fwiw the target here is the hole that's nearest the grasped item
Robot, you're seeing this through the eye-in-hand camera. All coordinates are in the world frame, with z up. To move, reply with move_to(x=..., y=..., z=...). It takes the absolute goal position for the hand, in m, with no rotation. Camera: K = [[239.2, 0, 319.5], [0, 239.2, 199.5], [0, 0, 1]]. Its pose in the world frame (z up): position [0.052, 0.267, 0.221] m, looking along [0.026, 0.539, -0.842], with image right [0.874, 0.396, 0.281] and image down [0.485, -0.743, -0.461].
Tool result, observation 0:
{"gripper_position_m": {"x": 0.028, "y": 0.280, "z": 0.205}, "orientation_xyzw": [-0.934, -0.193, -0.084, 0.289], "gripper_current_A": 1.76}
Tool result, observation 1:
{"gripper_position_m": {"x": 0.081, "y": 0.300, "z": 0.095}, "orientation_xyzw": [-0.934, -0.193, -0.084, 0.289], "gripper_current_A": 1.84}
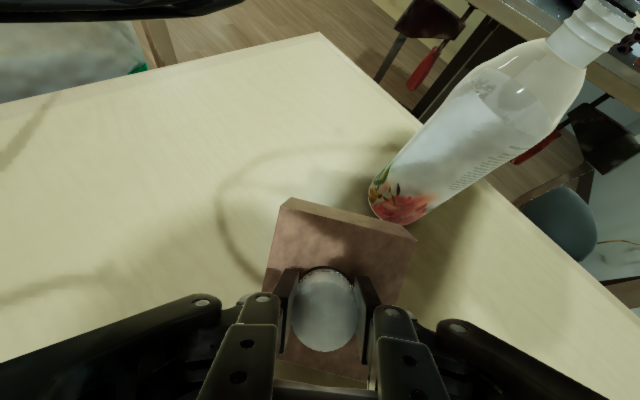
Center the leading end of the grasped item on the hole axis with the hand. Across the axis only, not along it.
move_to(x=0.081, y=0.300, z=0.095)
